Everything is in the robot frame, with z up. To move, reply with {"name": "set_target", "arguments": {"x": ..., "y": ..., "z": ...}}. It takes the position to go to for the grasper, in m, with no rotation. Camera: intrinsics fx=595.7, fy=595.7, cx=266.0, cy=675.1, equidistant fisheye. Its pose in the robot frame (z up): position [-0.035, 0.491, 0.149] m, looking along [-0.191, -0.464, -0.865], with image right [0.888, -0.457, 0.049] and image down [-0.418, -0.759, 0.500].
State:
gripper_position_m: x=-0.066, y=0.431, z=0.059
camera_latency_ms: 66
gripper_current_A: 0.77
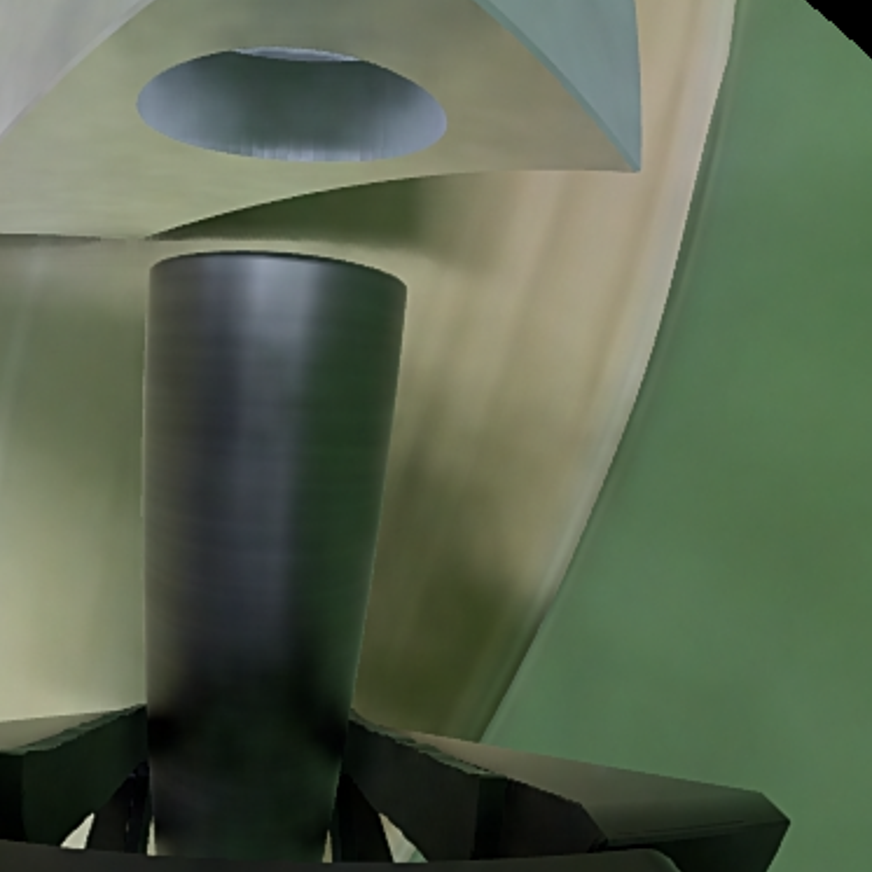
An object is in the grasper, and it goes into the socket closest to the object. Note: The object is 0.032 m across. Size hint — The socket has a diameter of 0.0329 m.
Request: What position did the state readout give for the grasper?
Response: x=-0.066, y=0.431, z=0.059
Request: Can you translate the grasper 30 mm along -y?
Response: {"name": "set_target", "arguments": {"x": -0.066, "y": 0.401, "z": 0.059}}
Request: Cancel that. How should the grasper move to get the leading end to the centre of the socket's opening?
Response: {"name": "set_target", "arguments": {"x": -0.057, "y": 0.447, "z": 0.070}}
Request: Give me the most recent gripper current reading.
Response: 0.77 A
